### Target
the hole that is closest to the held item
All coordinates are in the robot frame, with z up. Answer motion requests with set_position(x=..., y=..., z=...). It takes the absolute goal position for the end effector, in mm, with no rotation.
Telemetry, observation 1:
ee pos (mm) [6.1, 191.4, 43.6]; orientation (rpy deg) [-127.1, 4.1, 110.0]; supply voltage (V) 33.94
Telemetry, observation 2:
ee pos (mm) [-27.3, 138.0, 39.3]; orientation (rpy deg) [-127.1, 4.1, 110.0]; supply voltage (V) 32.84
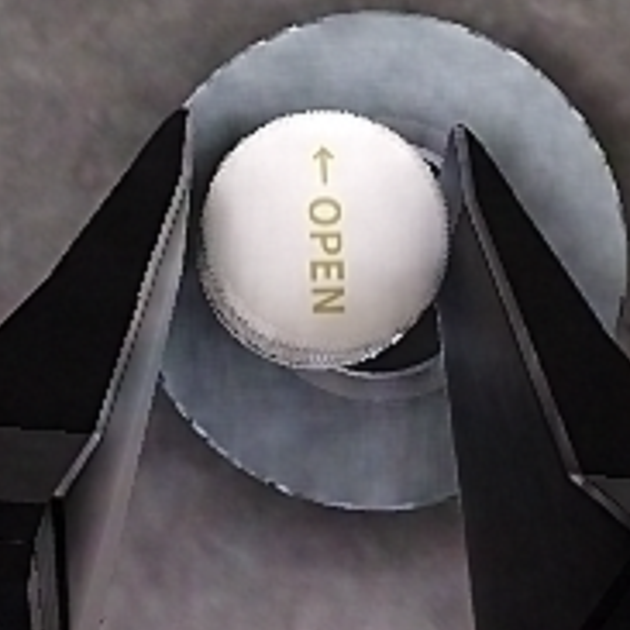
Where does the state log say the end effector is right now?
[-27.3, 138.0, 39.3]

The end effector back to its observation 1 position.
set_position(x=6.1, y=191.4, z=43.6)

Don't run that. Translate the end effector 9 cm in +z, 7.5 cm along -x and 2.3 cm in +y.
set_position(x=-102.3, y=161.0, z=129.3)
